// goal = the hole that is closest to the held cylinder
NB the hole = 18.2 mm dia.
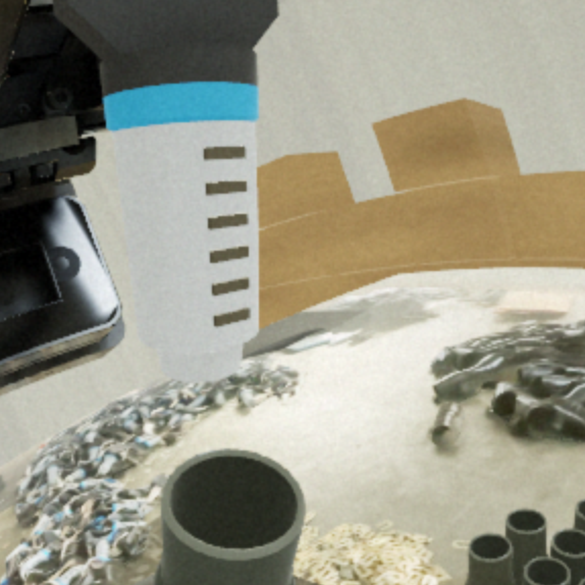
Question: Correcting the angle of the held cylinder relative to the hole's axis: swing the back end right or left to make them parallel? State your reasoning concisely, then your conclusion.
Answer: Leading end at (200, 364)
30 mm back along its center line: (183, 124)
If it were straight, that would be at (209, 125)
The difference has a component of 28.6 px left
At about 10.11 px/mm, that's 28.6 / 10.11 = 2.8 mm
Its back end leans asin(2.8 / 30) = 5° that way, so its leading end points right
Answer: Right
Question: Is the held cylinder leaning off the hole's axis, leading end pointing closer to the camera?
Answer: Yes
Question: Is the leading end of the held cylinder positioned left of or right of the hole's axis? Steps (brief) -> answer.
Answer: Leading end at (200, 364), hole at (234, 495)
Gap along the axis ≈ 17.6 mm
Pushed straight in, it lands at (197, 463)
Its miss has a component of 38.6 px left
Scale that way ≈ 6.87 px/mm
Offset = 38.6 / 6.87 = 5.6 mm
Answer: Left
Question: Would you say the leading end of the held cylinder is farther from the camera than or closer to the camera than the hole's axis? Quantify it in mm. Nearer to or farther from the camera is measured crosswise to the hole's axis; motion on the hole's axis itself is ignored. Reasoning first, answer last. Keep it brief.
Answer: Leading end at (200, 364), hole at (234, 495)
Gap along the axis ≈ 17.6 mm
Pushed straight in, it lands at (197, 463)
Its miss has a component of 30.0 px farther from the camera
Scale that way ≈ 4.87 px/mm
Offset = 30.0 / 4.87 = 6.2 mm
Answer: 6.2 mm farther
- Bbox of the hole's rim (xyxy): [169, 451, 298, 548]
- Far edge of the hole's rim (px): (235, 451)
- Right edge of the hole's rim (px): (298, 500)
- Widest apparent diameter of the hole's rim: 130 px
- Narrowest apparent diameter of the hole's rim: 95 px
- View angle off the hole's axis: 43°
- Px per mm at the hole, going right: 7.0
